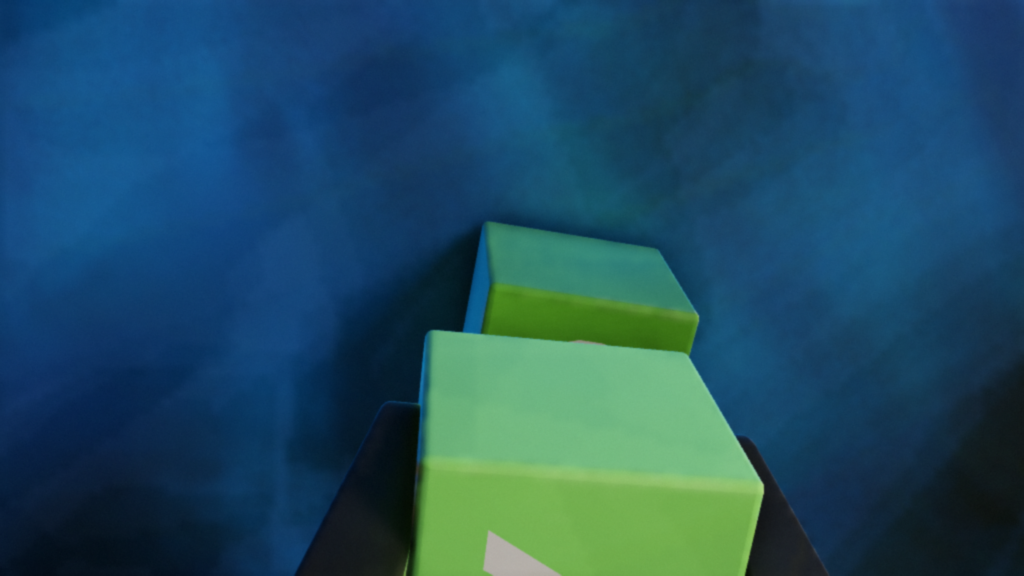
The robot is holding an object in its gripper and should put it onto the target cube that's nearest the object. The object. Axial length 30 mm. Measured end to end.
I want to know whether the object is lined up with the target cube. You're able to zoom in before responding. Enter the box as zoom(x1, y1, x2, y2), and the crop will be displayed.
zoom(260, 26, 810, 576)
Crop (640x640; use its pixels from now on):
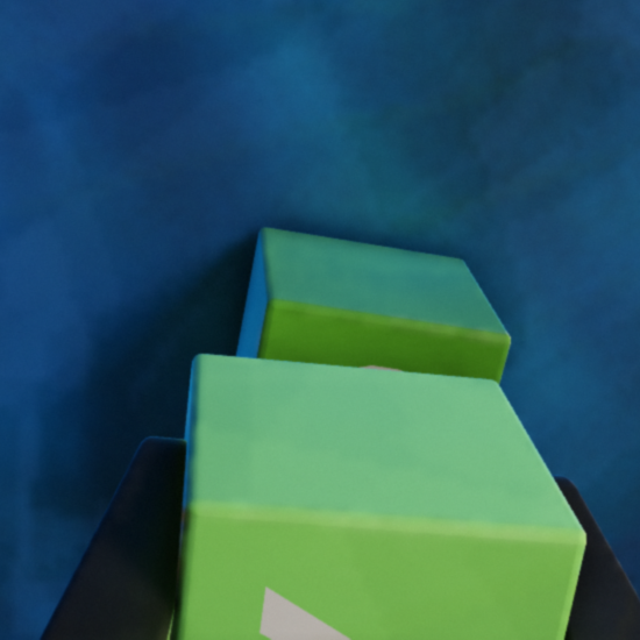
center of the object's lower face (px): x=327, y=501
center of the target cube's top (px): x=366, y=431
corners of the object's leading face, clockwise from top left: x=193, y=349, x=498, y=377, x=448, y=637, x=165, y=618
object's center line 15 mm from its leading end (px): x=343, y=584
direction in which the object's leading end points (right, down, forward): [-0.06, -0.33, 0.94]
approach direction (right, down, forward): [-0.06, -0.36, 0.93]
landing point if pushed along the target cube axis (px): x=309, y=395
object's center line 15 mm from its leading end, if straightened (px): x=342, y=588
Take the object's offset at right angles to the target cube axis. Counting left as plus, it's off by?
6 mm
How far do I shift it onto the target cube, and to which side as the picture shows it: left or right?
6 mm to the right
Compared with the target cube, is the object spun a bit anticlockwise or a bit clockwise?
anticlockwise
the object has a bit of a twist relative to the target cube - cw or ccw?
ccw
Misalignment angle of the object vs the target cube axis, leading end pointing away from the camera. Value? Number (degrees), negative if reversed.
1.6
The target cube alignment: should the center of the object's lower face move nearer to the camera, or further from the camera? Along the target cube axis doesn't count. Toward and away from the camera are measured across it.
further
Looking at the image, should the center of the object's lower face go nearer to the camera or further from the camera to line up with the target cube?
further
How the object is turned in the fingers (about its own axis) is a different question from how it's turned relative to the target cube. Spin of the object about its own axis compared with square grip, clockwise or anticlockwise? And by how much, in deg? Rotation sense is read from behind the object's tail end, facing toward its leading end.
0.7 degrees anticlockwise
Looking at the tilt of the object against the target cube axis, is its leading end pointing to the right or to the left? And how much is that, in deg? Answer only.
0.6 degrees left
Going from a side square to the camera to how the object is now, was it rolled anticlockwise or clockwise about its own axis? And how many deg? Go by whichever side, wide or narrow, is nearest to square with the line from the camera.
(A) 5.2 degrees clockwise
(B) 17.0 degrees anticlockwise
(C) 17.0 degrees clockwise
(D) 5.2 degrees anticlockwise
C
